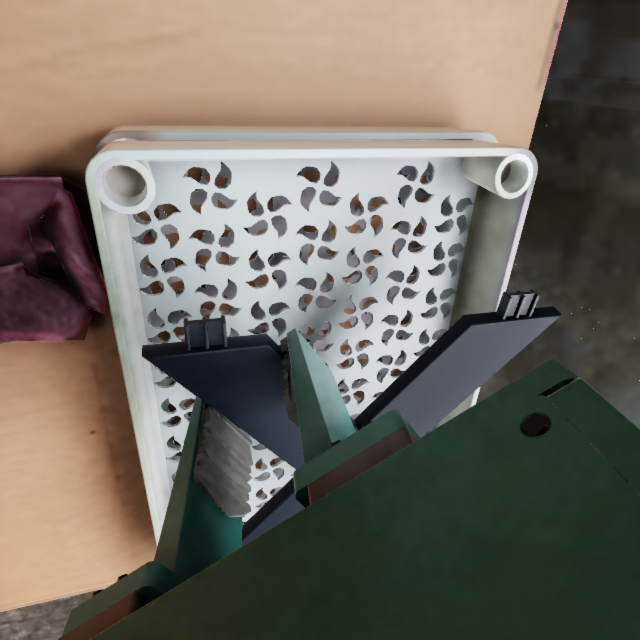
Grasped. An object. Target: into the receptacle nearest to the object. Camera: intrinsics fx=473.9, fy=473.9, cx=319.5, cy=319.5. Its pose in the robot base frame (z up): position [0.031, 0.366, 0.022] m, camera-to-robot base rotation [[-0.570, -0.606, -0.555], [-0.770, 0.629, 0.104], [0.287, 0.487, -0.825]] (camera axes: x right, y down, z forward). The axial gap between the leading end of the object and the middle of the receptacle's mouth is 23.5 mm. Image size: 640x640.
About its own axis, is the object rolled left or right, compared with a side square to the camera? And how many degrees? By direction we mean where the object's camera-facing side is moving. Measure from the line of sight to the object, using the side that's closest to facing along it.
18° right

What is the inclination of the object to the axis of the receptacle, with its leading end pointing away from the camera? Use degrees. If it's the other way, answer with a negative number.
-6

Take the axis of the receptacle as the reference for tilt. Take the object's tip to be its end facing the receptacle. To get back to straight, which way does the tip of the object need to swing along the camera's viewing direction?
Away from the camera

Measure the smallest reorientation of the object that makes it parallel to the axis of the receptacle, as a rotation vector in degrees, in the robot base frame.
[6, 4, 0]

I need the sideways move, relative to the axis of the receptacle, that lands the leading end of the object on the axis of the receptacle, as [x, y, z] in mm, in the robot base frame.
[-8.3, 10.6, 0.0]

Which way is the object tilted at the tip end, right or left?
Right

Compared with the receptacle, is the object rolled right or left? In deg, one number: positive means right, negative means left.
0

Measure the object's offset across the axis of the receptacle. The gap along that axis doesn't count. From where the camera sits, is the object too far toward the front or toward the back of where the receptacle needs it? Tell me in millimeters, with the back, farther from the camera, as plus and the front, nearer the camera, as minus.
-11.3 mm

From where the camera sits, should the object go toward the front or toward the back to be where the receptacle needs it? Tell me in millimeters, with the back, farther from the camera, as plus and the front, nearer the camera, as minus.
+11.3 mm
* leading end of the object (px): (346, 457)
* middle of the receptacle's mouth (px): (323, 443)
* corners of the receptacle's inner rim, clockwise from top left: (92, 159), (536, 155), (427, 570), (179, 638)
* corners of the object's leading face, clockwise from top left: (137, 319), (560, 284), (453, 528), (188, 585)
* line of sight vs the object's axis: 56°
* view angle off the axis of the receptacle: 48°
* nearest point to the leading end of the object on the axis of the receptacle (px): (338, 478)
